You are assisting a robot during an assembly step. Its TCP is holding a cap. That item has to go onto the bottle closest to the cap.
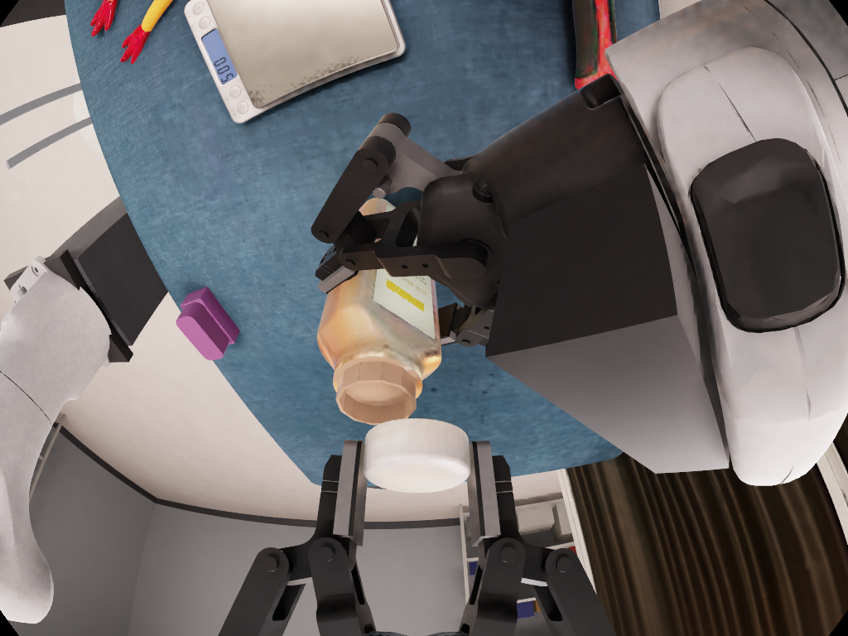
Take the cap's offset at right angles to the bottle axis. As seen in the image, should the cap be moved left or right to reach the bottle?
Left
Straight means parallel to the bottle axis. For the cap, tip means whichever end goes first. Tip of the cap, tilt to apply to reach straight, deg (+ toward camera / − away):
-2°
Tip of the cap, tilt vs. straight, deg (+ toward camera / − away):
2°
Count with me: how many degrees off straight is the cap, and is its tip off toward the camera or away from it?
2 degrees, toward the camera.
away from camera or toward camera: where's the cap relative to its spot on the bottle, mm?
toward camera, 4.3 mm
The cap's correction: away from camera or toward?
Away from the camera.
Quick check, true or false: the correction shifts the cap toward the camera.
False
